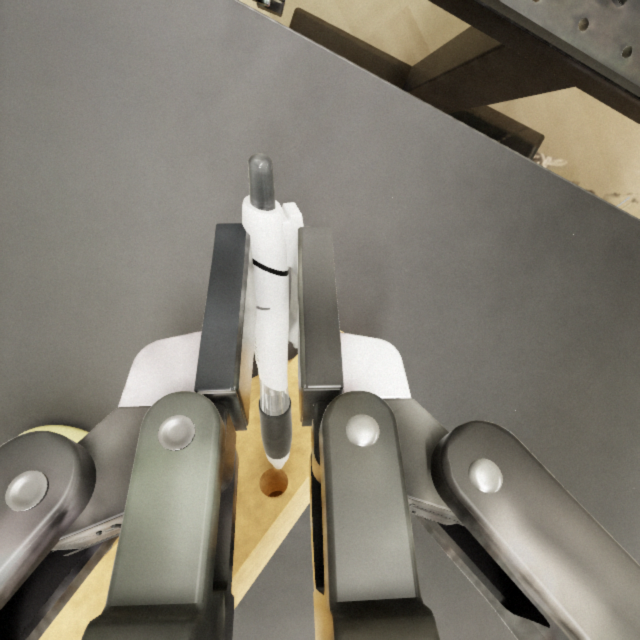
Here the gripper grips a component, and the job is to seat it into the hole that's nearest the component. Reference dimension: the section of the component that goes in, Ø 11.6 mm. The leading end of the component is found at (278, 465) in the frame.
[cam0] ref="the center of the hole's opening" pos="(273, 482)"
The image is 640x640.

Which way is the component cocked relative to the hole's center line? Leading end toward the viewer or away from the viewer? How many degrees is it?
Away, 1°
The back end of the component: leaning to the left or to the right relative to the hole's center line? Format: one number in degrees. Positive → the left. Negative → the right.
-1
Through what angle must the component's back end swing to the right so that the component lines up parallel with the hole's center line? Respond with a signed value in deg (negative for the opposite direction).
-1
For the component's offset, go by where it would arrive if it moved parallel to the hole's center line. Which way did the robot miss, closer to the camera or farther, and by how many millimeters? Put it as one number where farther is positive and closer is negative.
+7 mm
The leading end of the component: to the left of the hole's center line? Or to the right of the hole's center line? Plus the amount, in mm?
Right, 3 mm
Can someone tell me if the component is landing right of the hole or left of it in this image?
It's landing right of it.
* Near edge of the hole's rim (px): (275, 496)
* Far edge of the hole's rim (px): (271, 468)
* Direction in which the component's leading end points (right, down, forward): [-0.05, 0.67, 0.74]
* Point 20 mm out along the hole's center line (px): (270, 462)
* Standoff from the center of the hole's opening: 1 mm
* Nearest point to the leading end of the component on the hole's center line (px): (273, 481)
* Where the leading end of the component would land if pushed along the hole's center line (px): (278, 465)
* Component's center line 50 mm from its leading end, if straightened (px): (271, 405)
